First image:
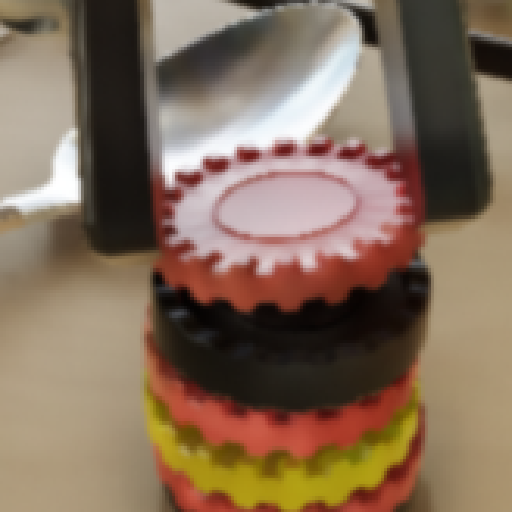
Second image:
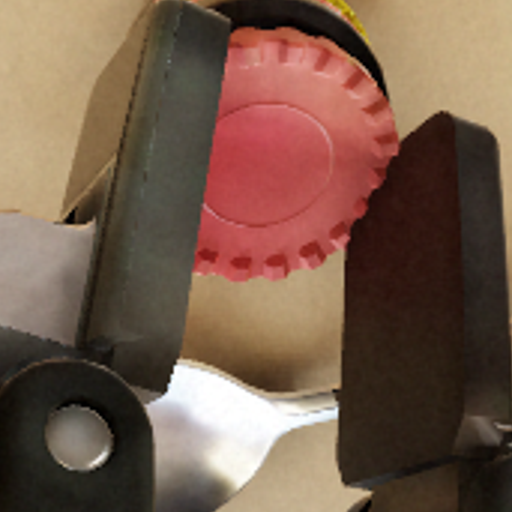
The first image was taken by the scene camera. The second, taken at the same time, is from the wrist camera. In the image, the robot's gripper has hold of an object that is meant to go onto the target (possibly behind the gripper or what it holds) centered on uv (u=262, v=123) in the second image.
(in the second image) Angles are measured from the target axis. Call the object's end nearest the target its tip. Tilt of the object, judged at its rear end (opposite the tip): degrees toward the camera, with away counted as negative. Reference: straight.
-10°
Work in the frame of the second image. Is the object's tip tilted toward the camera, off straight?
Yes.
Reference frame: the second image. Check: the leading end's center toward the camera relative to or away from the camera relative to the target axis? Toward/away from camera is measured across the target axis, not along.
away
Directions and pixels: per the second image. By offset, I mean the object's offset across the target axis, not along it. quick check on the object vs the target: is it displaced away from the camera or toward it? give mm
away from the camera, 2.0 mm
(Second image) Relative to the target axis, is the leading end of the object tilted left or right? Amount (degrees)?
0°
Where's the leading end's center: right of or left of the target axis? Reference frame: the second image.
left
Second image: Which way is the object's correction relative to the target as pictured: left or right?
Right
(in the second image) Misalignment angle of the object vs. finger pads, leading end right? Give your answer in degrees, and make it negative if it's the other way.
0
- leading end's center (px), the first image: (288, 236)
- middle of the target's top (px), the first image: (291, 269)
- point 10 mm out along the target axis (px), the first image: (295, 192)
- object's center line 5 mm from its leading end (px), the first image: (285, 196)
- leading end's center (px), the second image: (257, 150)
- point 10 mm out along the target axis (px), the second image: (273, 151)
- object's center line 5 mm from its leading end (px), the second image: (265, 171)
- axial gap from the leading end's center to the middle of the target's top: 2.6 mm
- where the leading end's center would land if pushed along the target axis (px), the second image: (255, 143)
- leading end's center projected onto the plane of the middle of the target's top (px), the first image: (287, 255)
